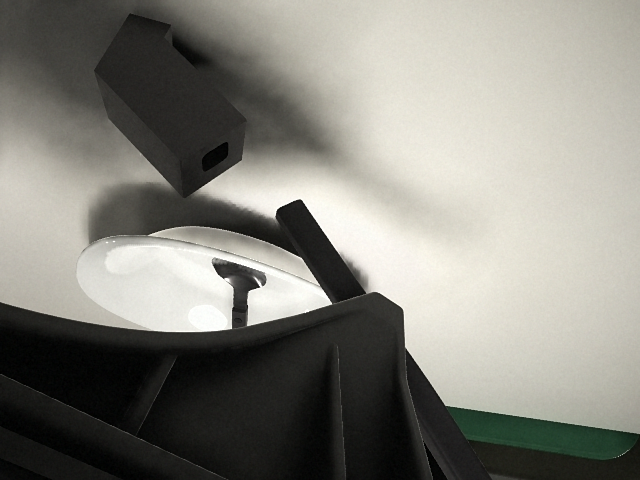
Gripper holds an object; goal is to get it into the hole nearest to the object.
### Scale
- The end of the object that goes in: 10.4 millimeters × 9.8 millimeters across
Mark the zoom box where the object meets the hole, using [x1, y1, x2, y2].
[130, 90, 360, 320]
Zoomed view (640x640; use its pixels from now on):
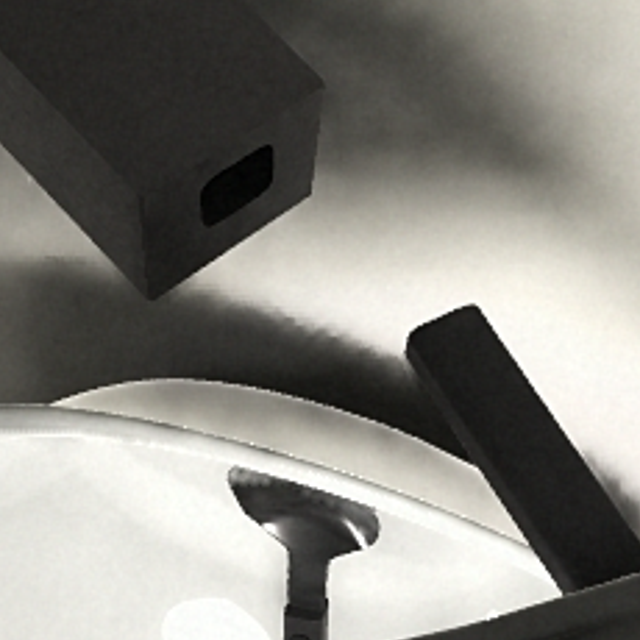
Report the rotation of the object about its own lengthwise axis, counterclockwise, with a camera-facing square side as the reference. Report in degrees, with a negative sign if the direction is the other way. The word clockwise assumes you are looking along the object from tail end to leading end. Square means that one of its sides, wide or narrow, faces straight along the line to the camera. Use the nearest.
-19
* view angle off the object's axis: 75°
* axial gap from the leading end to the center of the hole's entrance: 31.2 mm
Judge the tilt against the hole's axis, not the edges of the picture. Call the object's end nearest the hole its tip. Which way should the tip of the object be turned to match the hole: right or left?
Left
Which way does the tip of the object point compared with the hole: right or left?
Right
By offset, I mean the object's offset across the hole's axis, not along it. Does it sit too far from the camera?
No.
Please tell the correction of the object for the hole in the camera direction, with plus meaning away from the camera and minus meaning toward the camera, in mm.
+1.8 mm
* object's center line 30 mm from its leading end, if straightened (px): [611, 500]
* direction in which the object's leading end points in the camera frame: [-0.55, -0.82, 0.17]
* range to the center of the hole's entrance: 16.5 cm
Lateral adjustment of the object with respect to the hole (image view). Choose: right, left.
Left
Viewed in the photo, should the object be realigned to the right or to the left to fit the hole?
Left
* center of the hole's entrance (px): [238, 186]
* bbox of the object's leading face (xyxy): [401, 297, 473, 351]
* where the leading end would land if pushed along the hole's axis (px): [266, 150]
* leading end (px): [437, 323]
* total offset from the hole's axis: 6.0 mm
